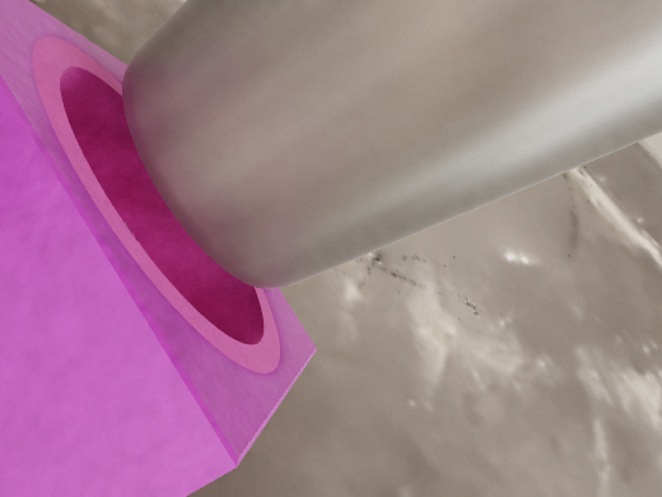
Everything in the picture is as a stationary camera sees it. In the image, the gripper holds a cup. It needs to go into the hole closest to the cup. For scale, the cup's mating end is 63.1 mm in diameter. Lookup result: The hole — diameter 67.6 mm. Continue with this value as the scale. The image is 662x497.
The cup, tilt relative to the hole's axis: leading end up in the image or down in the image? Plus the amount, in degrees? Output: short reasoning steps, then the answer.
Leading end at [212, 175]
50 mm back along its center line: [413, 43]
If it were straight, that would be at [408, 40]
The difference has a component of 5.0 px down in the image
At about 5.12 px/mm, that's 5.0 / 5.12 = 1.0 mm
Its back end leans asin(1.0 / 50) = 1° that way, so its leading end points up in the image
Answer: up, 1 deg
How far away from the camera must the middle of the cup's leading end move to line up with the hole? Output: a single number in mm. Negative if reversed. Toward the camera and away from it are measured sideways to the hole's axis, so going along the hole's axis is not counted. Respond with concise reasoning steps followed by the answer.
Leading end at [212, 175], hole at [174, 206]
Gap along the axis ≈ 8.8 mm
Pushed straight in, it lands at [181, 197]
Its miss has a component of 10.9 px away from the camera
Scale that way ≈ 1.07 px/mm
Offset = 10.9 / 1.07 = 10.2 mm
Answer: -10.2
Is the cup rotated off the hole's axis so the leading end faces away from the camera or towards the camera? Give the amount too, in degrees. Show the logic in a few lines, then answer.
If it were straight, the cup would be seen about 80° from end-on
It's seen about 67° from end-on
Its back end leans 80 - 67 = 13° towards the camera, so its leading end points away from the camera
Answer: away, 13 deg
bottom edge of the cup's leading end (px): [282, 282]
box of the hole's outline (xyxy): [59, 66, 263, 343]
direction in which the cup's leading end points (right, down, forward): [-0.80, 0.43, 0.42]
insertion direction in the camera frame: [-0.83, 0.52, 0.21]
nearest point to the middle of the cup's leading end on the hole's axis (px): [208, 183]
